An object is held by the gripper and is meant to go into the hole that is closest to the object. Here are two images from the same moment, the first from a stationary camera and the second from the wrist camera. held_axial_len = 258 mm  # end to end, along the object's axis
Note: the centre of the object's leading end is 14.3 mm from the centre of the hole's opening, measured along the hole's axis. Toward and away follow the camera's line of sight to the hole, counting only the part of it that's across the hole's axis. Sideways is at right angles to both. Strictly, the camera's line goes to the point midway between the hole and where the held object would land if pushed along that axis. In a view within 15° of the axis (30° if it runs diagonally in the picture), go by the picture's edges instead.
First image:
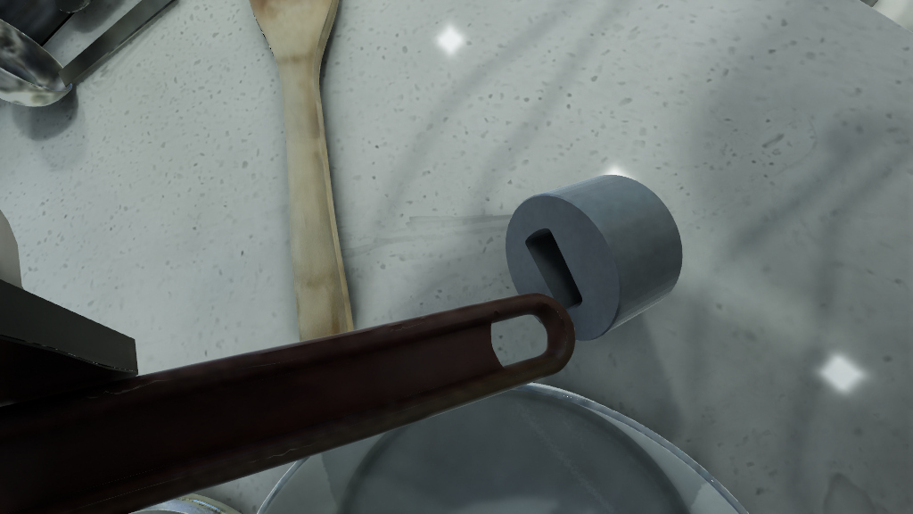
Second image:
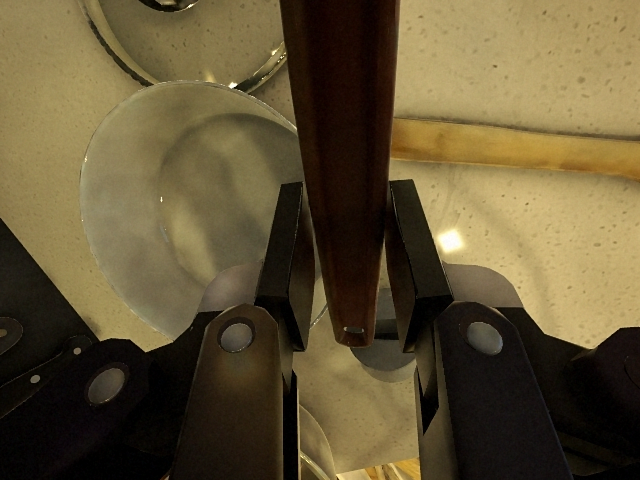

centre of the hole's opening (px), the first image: [554, 269]
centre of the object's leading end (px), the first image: [567, 325]
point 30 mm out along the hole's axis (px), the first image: [474, 304]
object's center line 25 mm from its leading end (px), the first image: [483, 347]
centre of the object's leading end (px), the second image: [354, 341]
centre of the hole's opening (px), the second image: [384, 329]
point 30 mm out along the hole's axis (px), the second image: [377, 309]
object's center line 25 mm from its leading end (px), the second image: [353, 324]
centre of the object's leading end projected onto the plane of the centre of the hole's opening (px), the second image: [359, 349]
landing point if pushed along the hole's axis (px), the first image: [604, 305]

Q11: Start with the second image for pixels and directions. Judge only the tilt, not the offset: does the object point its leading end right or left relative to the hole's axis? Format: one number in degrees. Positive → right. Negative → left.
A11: -9.7

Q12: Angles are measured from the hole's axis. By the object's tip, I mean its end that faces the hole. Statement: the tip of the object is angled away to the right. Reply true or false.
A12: false

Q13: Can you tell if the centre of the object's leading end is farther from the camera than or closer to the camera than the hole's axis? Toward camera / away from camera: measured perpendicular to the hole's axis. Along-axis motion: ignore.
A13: closer

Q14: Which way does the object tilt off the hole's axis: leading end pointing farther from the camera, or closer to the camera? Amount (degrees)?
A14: 3.6° farther

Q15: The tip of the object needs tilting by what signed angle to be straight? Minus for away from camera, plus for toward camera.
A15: +3.6°

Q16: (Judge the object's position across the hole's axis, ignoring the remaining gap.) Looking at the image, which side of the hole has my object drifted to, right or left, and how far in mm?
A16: Left, 18 mm

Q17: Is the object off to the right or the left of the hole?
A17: It's off to the left.
